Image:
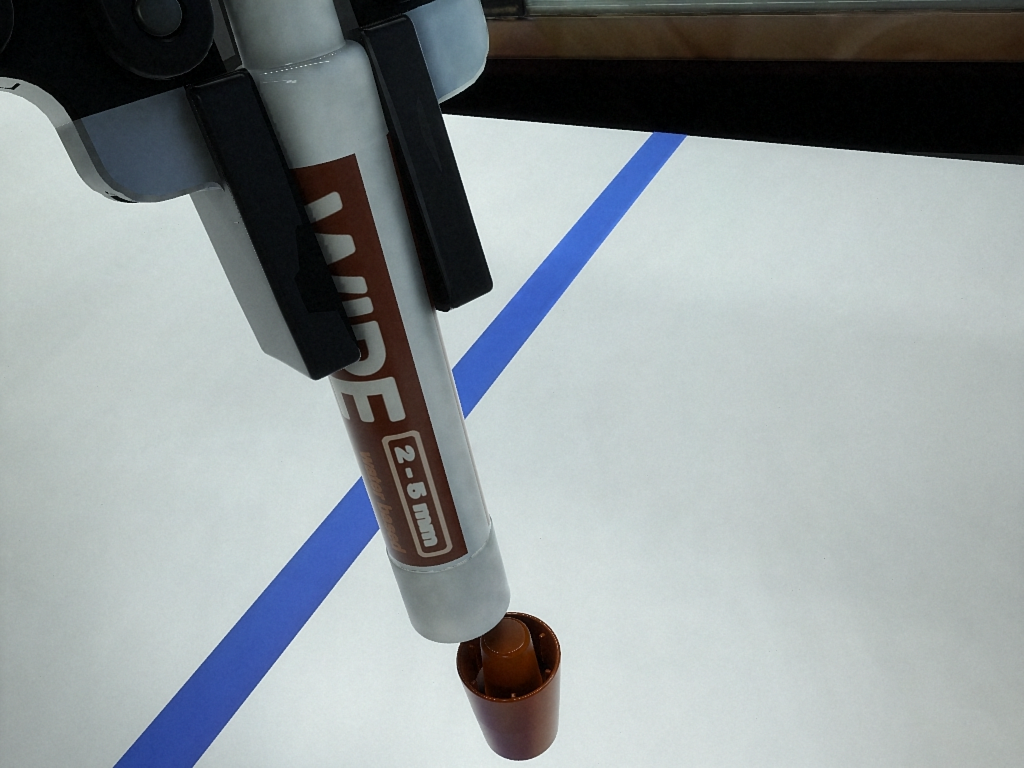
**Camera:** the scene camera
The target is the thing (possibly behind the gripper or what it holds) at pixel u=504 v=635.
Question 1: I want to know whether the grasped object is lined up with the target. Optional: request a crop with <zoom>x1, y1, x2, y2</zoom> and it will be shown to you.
<zoom>380, 460, 600, 680</zoom>
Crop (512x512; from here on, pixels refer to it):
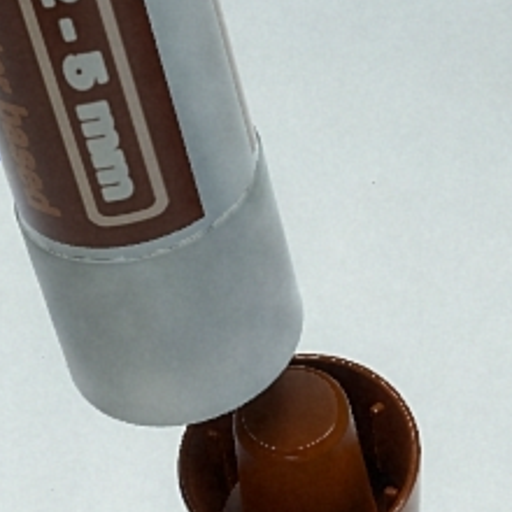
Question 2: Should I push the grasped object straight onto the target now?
Not yet. Swing the grasped object's tail end 3° right and 8° to the near side, pivoting on its lower end. Shift the grasped object 6.4 mm right and 4.0 mm to the near side. Then push it straight on.
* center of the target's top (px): [290, 408]
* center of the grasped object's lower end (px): [186, 335]
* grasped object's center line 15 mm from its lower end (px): [140, 183]
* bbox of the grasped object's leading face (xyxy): [69, 250, 304, 429]
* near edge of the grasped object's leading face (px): [201, 424]
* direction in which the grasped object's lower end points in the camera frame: [0.19, 0.84, 0.51]
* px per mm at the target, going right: 13.4
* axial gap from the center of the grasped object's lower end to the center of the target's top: 5.9 mm
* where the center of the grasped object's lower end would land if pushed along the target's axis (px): [197, 384]
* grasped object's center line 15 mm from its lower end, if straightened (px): [156, 200]
